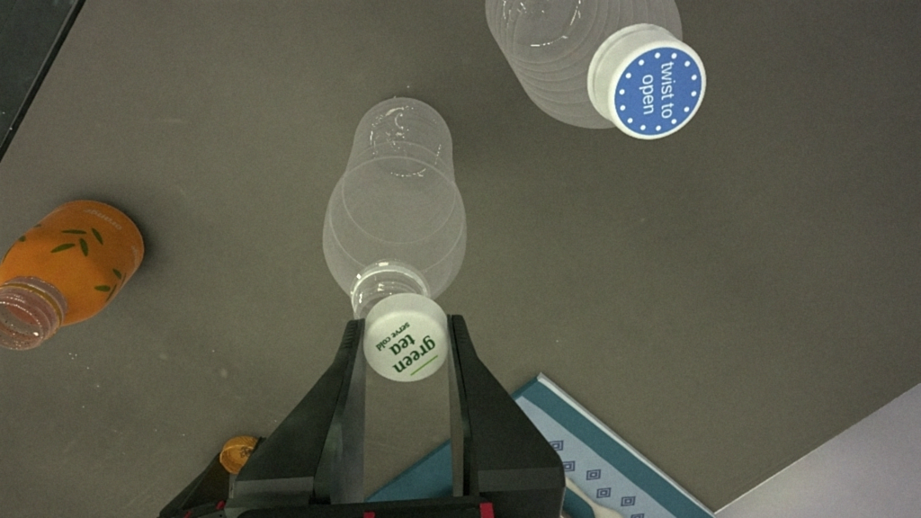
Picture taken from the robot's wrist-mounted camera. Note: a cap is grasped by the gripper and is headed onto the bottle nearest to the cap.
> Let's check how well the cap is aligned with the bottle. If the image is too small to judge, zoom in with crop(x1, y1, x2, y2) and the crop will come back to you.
crop(280, 240, 470, 430)
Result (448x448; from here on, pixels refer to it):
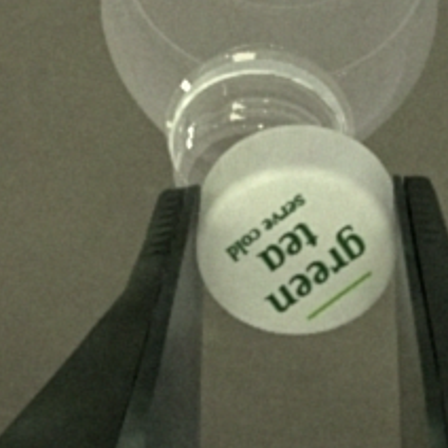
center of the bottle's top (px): (255, 189)
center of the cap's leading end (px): (298, 210)
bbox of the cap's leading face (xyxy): [199, 124, 396, 291]
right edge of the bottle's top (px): (332, 193)
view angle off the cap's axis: 32.6 degrees
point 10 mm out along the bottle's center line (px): (251, 228)
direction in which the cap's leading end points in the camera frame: [-0.07, -0.43, 0.90]
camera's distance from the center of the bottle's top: 22.4 cm
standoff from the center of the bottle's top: 8.8 mm
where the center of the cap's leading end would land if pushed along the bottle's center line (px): (300, 176)
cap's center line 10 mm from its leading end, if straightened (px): (297, 251)

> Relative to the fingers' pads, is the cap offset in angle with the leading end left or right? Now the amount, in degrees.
left, 0.1 degrees

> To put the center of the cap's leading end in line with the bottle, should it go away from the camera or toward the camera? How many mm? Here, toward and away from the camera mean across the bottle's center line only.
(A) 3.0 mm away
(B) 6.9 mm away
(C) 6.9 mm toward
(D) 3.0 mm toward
A

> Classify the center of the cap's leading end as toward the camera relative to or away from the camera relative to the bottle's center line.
toward

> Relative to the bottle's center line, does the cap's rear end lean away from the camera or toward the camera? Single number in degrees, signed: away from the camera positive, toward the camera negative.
-4.7
